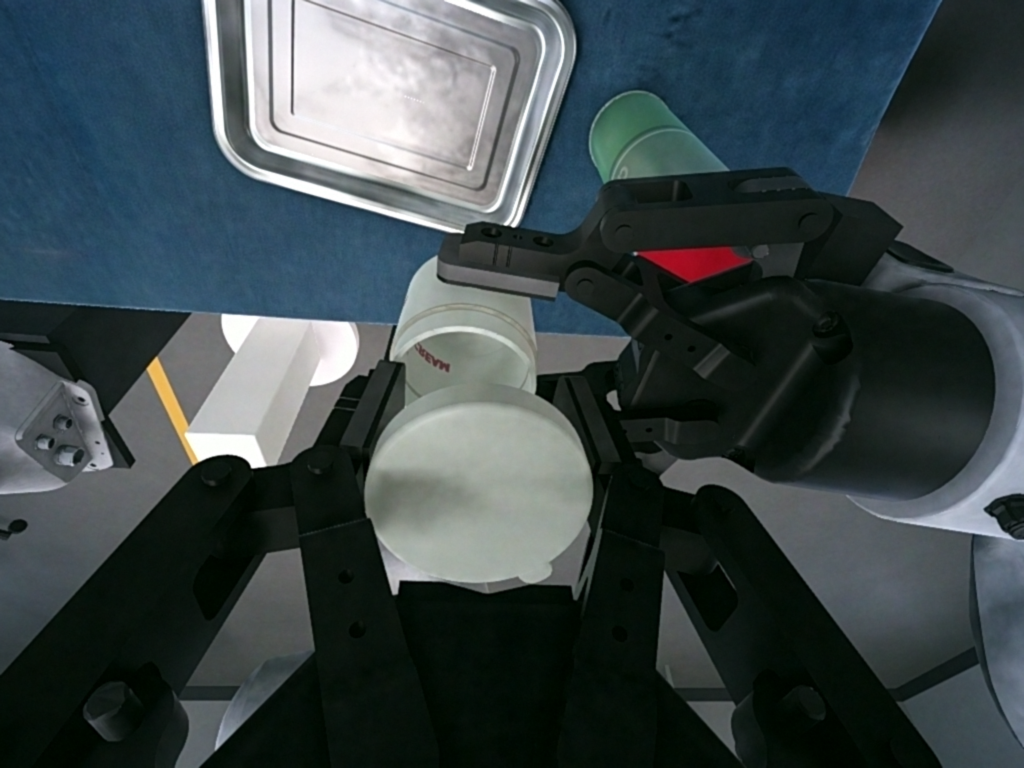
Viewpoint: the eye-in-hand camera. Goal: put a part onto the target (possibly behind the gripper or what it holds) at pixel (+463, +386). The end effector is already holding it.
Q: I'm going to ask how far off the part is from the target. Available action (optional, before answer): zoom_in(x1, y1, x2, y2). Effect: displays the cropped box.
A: zoom_in(260, 190, 670, 600)
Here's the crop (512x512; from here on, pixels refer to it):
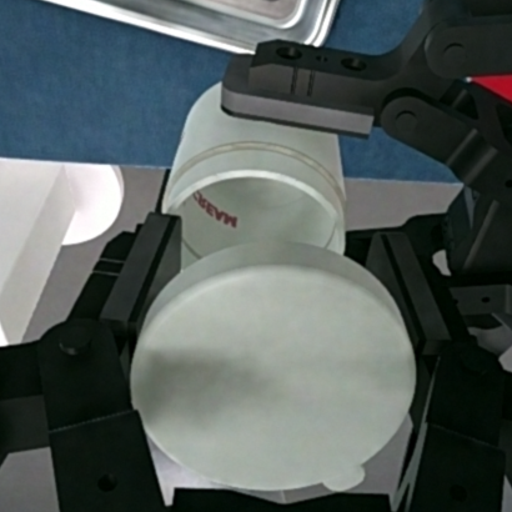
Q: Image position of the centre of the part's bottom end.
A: [275, 357]
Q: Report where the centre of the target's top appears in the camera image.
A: [253, 245]
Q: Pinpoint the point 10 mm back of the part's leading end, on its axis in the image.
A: [275, 391]
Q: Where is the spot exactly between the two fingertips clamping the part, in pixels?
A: [275, 260]
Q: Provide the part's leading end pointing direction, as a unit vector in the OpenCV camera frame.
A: [-0.07, -0.46, 0.89]
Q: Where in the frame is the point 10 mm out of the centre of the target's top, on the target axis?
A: [251, 274]
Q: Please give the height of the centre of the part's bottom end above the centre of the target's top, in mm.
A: 36 mm
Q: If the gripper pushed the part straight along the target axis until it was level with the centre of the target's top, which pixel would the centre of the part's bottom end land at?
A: [279, 237]
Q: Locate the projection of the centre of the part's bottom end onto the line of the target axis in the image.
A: [244, 365]
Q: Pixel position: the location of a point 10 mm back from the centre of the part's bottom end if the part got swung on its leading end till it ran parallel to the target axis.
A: [273, 400]
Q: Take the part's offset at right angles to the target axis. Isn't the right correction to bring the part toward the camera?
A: No
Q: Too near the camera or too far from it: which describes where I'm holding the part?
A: Too near the camera.
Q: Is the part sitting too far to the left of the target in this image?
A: No
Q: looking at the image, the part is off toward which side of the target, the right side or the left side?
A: the right side
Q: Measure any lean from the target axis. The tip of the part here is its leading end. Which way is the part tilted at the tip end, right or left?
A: Left
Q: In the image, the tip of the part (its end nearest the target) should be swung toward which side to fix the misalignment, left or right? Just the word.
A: right
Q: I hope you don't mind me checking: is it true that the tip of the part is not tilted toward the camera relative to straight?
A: Yes
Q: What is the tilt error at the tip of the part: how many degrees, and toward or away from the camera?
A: 15° away from the camera
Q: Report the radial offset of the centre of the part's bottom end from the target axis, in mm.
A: 7 mm
